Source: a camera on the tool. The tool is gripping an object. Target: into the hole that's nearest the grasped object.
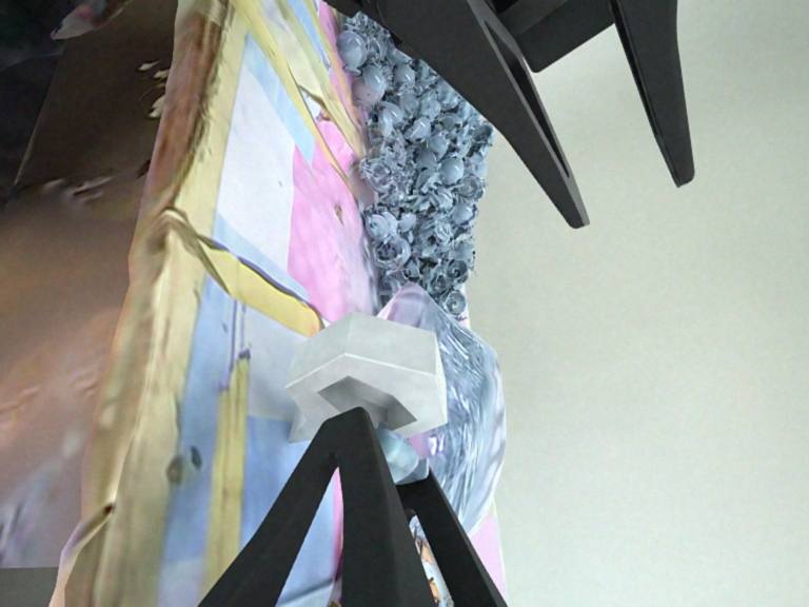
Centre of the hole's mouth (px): [368, 406]
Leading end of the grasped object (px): [382, 424]
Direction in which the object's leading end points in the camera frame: [0.08, -0.67, 0.74]
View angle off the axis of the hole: 59 degrees
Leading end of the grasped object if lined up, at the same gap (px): [366, 426]
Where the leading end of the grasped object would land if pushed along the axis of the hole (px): [384, 404]
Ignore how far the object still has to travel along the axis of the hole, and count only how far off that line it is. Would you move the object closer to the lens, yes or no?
No
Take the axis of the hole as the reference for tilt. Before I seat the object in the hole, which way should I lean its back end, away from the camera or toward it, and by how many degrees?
Away from the camera, by 2 degrees.
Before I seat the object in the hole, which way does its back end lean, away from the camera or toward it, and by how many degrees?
Toward the camera, by 2 degrees.
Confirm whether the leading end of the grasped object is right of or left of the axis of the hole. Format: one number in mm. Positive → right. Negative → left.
5
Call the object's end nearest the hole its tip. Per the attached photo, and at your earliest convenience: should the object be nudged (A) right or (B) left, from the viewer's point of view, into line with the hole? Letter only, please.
B
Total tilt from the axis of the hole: 3 degrees
